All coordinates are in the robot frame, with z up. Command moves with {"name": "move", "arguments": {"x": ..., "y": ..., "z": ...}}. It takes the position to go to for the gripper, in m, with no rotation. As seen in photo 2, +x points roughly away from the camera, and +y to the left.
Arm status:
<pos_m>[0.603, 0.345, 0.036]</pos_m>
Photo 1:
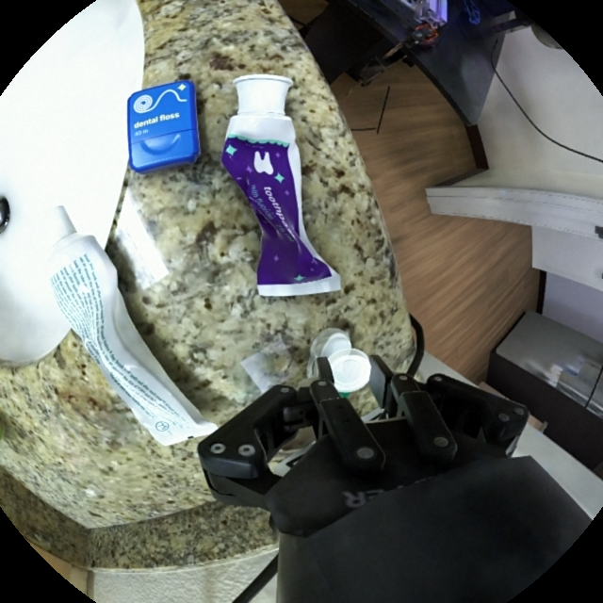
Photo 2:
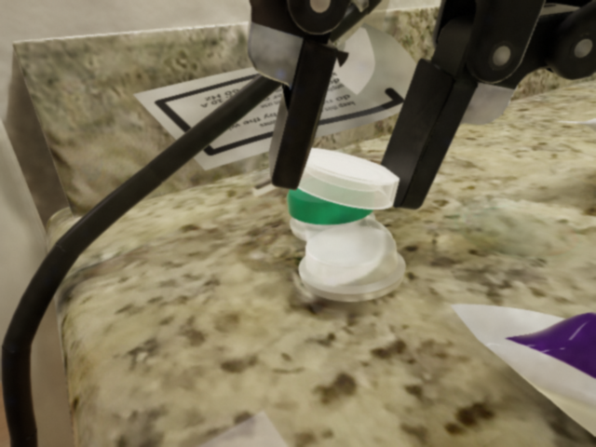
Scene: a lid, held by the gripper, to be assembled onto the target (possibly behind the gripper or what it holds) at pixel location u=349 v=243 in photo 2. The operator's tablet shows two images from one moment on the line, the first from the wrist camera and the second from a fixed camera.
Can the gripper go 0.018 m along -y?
{"name": "move", "arguments": {"x": 0.603, "y": 0.327, "z": 0.036}}
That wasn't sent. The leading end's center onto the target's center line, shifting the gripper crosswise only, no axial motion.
{"name": "move", "arguments": {"x": 0.600, "y": 0.343, "z": 0.036}}
